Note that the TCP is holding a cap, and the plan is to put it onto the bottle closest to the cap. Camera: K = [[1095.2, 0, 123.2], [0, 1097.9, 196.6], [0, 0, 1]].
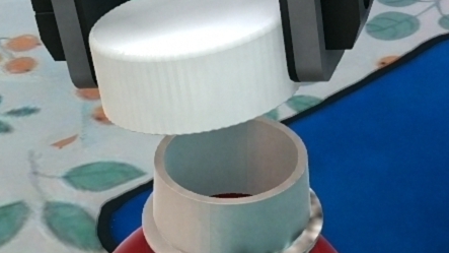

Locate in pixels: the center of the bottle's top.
(230, 155)

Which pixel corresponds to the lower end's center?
(202, 90)

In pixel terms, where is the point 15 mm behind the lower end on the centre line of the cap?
(189, 20)

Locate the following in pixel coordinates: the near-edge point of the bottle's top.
(232, 204)

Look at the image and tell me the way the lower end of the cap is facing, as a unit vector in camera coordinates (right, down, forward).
[0.20, 0.87, 0.46]

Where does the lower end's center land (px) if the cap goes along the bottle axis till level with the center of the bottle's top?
(205, 166)

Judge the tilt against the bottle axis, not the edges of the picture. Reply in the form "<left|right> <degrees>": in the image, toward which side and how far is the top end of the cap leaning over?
left 7.7

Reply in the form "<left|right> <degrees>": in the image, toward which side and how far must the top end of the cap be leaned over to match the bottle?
right 7.7

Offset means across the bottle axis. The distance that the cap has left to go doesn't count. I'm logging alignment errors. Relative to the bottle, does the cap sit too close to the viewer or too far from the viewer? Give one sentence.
It sits too close to the viewer.

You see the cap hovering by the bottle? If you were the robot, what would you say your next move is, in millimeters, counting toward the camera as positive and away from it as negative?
-4 mm

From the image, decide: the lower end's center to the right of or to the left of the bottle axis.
Left

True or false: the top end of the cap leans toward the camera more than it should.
False

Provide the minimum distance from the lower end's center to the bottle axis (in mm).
7 mm
